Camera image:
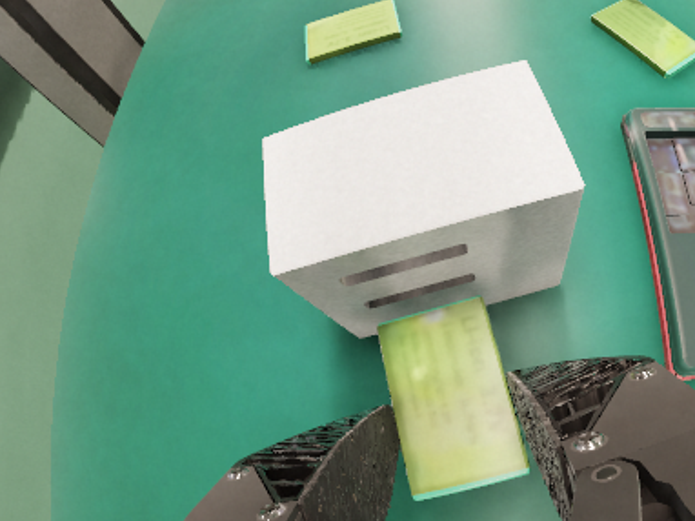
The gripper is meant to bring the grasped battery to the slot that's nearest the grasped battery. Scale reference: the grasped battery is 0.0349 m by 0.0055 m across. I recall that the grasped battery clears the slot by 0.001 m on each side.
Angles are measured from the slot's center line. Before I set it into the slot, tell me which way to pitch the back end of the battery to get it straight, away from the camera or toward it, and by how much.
Away from the camera by 4°

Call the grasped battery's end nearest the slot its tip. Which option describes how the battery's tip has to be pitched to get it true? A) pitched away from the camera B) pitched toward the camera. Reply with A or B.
B

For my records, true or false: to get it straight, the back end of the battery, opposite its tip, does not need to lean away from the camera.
False

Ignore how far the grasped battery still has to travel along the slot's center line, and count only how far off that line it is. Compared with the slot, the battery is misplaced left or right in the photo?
Right

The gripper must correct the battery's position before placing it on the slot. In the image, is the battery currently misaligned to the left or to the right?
To the right
